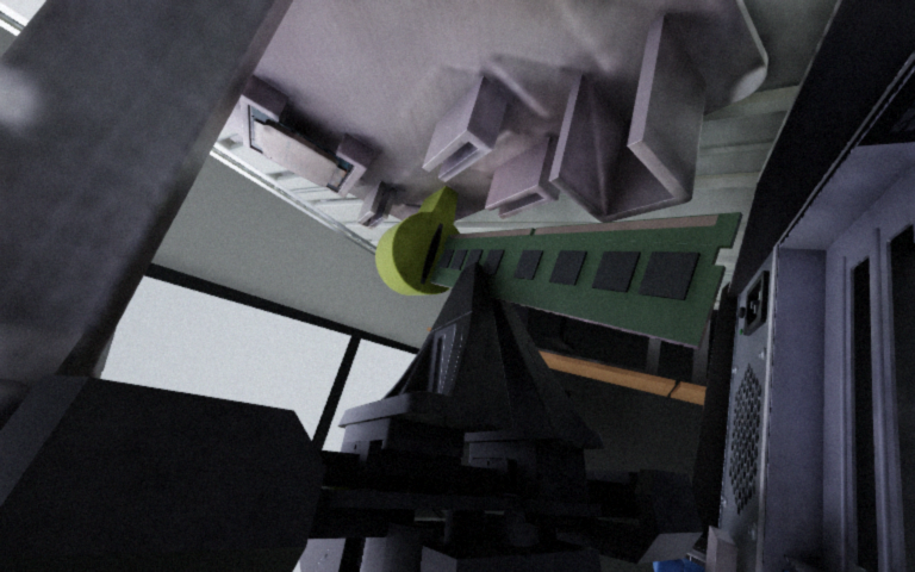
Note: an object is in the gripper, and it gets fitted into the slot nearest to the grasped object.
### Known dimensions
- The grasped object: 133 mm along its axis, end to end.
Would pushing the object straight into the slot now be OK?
Not yet. Tilt the object's back end 8° up in the image and 6° away from the camera, pivoting on its leading end. Shift the object 4.5 mm up in the image and 1.4 mm toward the camera. Then push it straight in.
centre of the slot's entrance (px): [432, 253]
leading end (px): [439, 258]
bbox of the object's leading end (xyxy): [429, 234, 450, 283]
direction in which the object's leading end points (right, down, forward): [-0.48, -0.11, 0.87]
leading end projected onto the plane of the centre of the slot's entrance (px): [436, 259]
